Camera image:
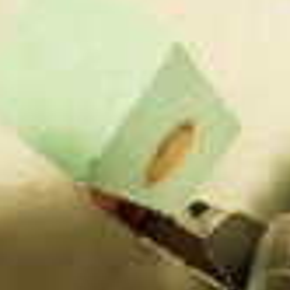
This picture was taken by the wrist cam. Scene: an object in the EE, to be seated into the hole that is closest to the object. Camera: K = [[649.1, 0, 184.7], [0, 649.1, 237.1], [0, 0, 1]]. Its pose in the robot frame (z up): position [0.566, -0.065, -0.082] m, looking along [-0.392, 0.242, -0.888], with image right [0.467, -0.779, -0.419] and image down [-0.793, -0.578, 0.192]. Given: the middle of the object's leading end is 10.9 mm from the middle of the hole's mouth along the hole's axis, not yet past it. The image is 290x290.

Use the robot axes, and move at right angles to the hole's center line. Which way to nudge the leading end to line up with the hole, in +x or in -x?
+x
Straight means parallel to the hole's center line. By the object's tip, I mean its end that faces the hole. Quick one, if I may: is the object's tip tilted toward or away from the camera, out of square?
Away
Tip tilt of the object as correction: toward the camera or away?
As correction, the tip should be tilted 10° toward the camera.
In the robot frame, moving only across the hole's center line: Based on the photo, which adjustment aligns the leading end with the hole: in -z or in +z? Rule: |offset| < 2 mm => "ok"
-z
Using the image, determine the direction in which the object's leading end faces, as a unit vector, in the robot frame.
[0.01, 0.98, -0.19]
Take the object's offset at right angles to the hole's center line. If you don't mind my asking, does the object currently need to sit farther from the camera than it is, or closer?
farther
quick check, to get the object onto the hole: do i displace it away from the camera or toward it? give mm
away from the camera, 5 mm
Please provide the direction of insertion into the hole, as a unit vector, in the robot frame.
[0.00, 1.00, 0.00]
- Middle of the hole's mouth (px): [170, 153]
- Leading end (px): [192, 204]
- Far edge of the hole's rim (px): [179, 160]
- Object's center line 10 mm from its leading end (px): [232, 238]
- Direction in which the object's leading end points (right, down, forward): [-0.68, -0.61, 0.40]
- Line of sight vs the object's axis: 65°
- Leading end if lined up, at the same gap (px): [215, 184]
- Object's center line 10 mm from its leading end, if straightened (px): [237, 236]
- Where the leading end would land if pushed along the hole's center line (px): [146, 171]
